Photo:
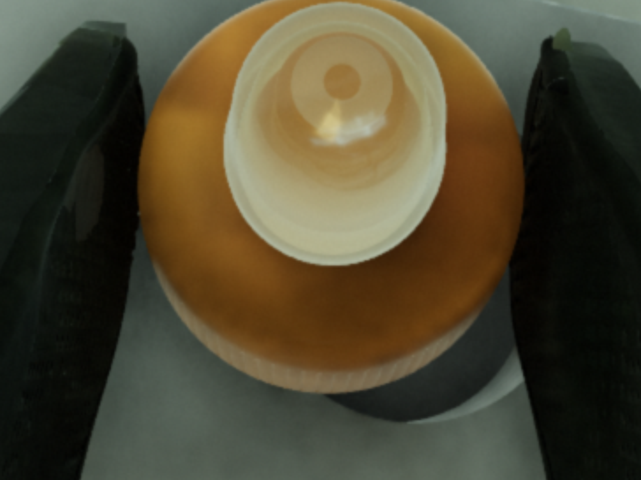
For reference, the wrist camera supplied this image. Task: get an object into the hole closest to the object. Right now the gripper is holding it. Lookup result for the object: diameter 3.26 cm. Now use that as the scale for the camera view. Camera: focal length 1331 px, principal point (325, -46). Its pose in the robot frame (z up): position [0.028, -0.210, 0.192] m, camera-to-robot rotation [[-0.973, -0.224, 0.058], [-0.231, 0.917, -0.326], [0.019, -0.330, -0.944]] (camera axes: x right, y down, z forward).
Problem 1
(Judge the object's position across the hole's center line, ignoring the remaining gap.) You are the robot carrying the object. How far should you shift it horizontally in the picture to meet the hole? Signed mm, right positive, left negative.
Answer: +9 mm

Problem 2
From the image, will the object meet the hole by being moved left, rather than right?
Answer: No

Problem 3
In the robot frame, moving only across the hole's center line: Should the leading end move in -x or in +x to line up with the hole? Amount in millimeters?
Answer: 9 mm -x

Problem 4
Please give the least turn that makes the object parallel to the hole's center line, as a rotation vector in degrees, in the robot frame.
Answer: [-1, -1, 0]

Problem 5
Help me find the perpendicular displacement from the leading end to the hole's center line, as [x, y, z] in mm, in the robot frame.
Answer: [-9.2, -0.1, 0.0]

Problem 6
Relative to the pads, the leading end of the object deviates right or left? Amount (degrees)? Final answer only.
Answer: 2° right

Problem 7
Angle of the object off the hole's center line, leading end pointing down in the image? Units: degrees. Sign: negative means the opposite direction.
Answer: 1

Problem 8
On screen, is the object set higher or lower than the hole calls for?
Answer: higher

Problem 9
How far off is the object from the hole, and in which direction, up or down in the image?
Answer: 2 mm up

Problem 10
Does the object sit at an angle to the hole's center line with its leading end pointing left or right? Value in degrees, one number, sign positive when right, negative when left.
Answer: 1
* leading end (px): (328, 203)
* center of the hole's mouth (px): (411, 249)
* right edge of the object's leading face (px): (509, 203)
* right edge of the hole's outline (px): (574, 250)
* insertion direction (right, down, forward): [-0.02, 0.33, 0.94]
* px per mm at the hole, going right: 9.8

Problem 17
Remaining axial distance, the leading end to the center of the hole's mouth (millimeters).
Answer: Unclear when looking along the axis: probably 9 to 24 mm. A side view would help.
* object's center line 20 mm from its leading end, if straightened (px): (333, 162)
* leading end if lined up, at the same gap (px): (427, 226)
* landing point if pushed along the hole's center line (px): (324, 229)
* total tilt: 2°
